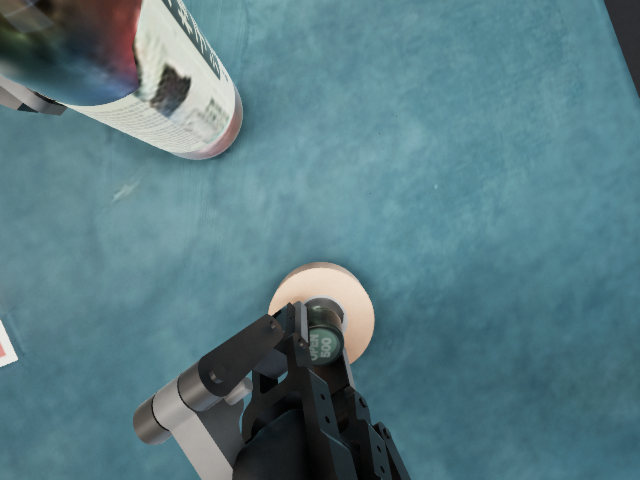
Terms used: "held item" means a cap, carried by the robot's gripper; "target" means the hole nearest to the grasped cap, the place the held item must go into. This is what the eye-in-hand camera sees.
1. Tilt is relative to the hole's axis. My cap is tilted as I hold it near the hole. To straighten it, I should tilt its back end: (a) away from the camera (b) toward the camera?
b

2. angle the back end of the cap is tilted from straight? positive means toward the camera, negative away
-16°

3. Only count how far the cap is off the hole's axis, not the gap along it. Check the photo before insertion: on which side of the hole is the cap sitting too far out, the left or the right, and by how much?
The left, 2.8 mm

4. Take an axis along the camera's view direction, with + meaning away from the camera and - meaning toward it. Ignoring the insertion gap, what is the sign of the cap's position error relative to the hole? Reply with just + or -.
-

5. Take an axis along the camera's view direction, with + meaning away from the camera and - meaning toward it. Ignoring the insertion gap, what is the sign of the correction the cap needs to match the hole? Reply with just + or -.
+

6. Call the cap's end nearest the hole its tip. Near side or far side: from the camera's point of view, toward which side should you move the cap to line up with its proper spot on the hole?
Far side
